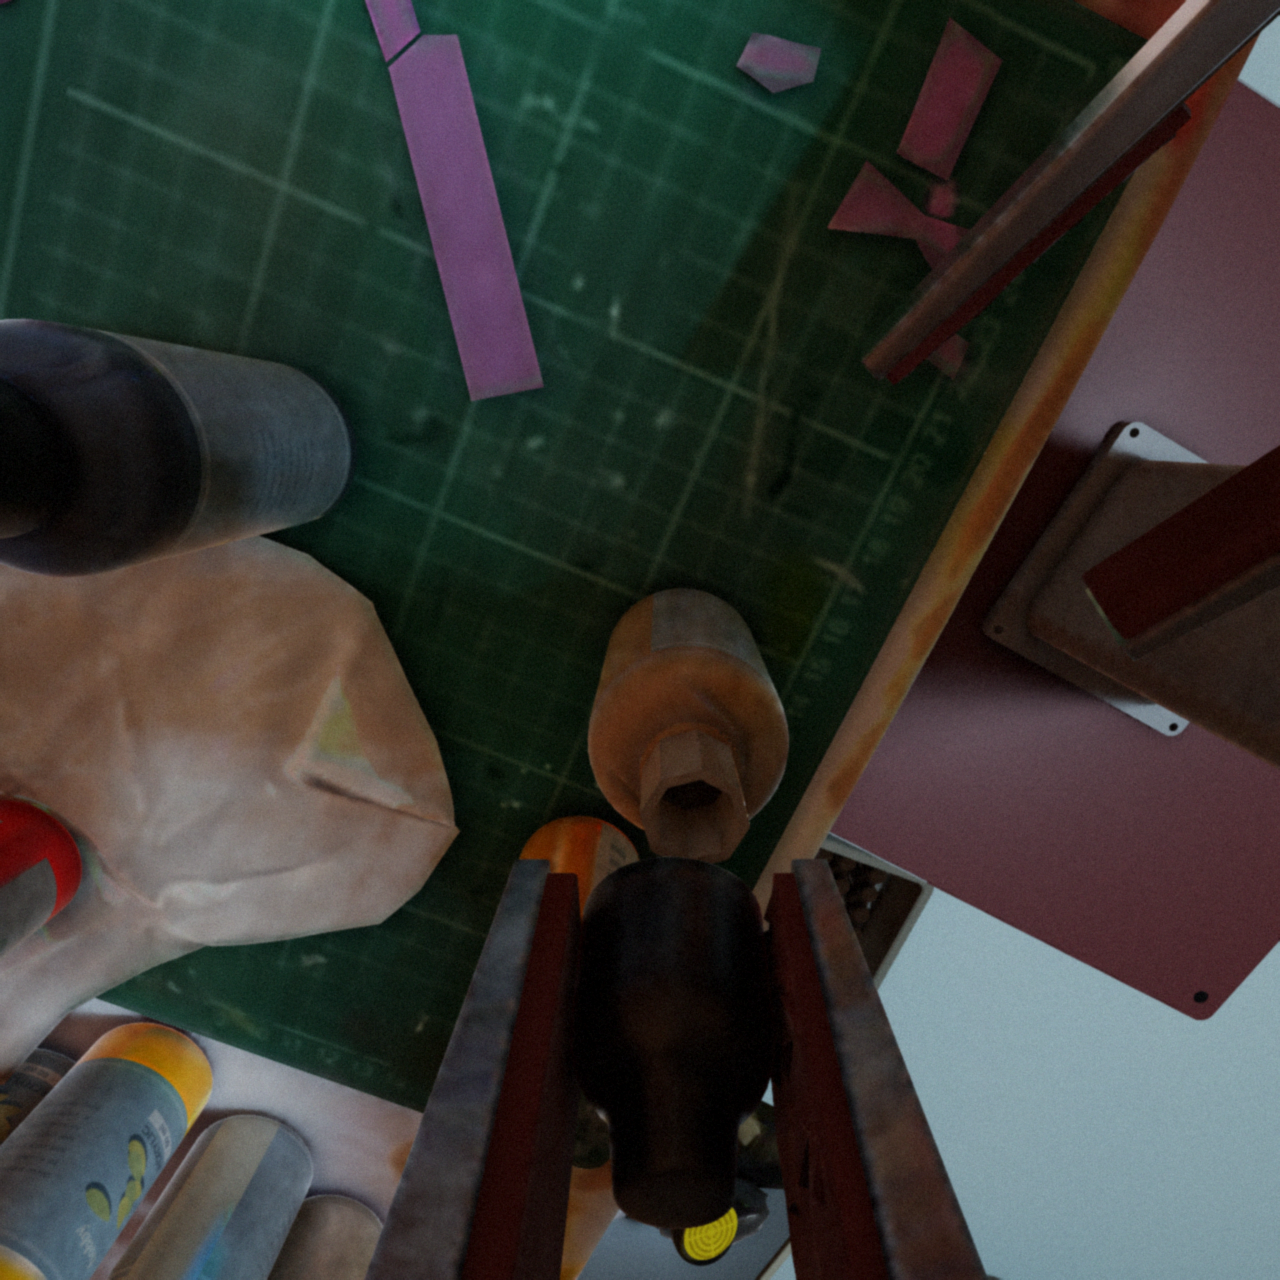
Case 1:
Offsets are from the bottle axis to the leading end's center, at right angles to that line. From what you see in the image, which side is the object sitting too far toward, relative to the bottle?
The left
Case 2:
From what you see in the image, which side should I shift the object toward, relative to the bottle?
The right
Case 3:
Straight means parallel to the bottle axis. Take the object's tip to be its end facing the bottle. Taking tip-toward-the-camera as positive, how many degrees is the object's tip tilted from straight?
15.0 degrees
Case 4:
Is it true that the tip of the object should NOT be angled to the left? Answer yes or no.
no
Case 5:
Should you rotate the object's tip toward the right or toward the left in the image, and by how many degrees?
Toward the left, 1.7°
